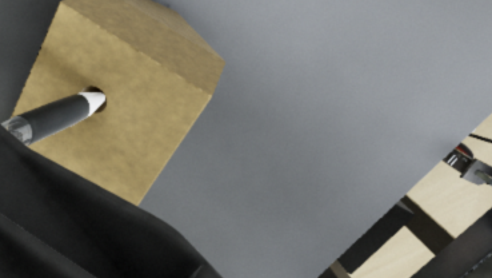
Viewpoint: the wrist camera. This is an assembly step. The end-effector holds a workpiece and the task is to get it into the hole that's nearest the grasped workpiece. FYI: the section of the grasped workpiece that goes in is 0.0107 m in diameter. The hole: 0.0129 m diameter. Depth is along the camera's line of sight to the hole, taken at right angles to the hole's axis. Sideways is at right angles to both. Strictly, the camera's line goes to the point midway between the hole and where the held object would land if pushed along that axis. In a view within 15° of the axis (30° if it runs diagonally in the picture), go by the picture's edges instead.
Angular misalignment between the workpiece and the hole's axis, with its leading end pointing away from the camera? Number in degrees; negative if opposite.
4
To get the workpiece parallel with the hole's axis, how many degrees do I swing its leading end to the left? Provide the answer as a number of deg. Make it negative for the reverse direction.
12
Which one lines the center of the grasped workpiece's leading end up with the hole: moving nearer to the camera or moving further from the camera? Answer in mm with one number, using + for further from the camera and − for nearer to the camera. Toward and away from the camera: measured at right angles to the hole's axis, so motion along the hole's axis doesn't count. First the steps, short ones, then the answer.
Leading end at [101, 97], hole at [93, 99]
Gap along the axis ≈ 2.2 mm
Pushed straight in, it lands at [103, 95]
Its miss has a component of 10.3 px nearer to the camera
Scale that way ≈ 1.9 px/mm
Offset = 10.3 / 1.9 = 5.4 mm
Answer: 5.4
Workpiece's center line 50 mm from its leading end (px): [27, 128]
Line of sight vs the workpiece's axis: 32°
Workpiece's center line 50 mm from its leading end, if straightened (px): [42, 157]
